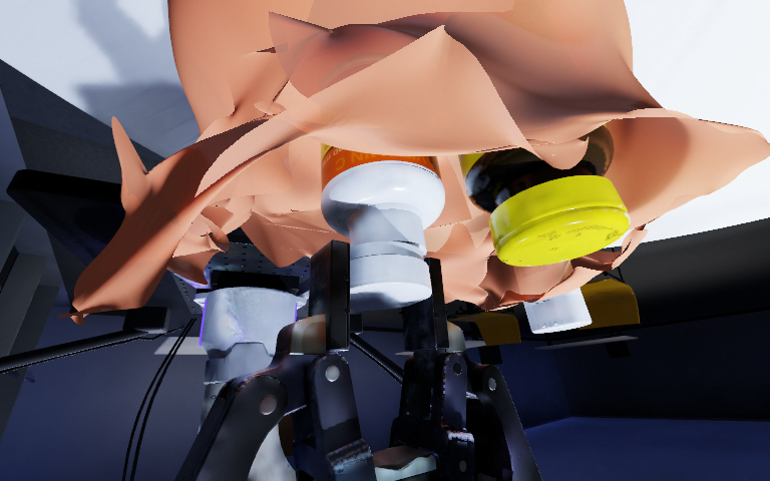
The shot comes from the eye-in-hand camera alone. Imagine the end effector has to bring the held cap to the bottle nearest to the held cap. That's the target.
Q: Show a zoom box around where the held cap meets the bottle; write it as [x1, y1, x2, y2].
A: [280, 140, 480, 340]
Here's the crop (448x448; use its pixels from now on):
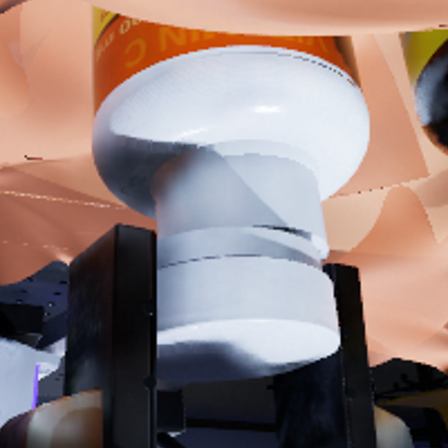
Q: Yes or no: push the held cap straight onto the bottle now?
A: No. Shift the held cap 4.2 mm right and 1.9 mm to the far side. Then guide it straight on.
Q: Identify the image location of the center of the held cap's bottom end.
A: [222, 268]
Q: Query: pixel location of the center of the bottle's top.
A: [244, 261]
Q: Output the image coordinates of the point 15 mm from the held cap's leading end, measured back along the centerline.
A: [228, 347]
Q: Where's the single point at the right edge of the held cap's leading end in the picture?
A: [319, 260]
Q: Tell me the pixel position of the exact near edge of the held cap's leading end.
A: [216, 227]
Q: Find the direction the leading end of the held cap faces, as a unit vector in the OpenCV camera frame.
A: [-0.08, -0.90, 0.42]
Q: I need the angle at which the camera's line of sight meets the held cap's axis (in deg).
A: 69 deg
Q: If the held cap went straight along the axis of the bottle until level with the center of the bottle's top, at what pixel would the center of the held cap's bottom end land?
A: [221, 260]
